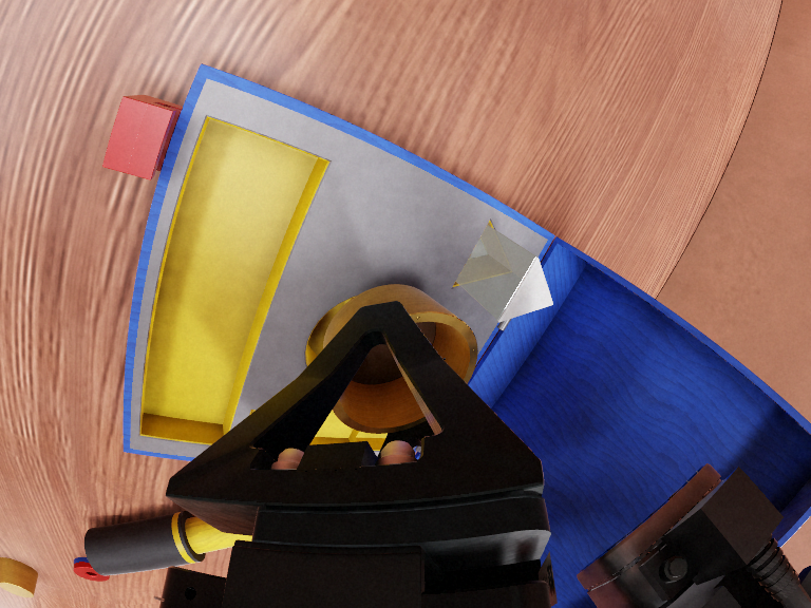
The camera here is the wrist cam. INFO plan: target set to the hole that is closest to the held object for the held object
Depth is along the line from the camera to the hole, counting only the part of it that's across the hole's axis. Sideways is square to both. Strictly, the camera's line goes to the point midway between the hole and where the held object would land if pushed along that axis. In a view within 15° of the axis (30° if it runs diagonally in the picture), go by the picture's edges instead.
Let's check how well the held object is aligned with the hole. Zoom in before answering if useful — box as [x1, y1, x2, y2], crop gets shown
[230, 190, 510, 470]
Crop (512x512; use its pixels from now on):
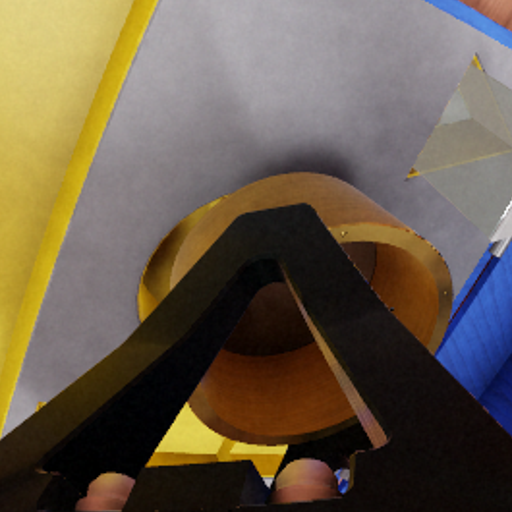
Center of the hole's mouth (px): x=251, y=288
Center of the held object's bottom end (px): x=280, y=270
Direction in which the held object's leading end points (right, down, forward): [-0.38, -0.52, 0.76]

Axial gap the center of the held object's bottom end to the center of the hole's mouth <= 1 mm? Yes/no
No
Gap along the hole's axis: 18 mm
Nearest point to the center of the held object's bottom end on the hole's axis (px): x=275, y=332
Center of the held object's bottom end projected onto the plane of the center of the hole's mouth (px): x=253, y=228

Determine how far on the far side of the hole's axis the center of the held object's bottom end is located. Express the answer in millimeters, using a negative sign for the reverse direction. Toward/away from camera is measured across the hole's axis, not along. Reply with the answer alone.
-16

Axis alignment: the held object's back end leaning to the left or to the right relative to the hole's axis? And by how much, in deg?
Left, 1.2°

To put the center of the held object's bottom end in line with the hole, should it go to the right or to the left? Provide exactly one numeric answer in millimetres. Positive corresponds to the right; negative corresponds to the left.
-8

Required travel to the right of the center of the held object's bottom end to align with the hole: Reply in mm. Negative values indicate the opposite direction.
-8
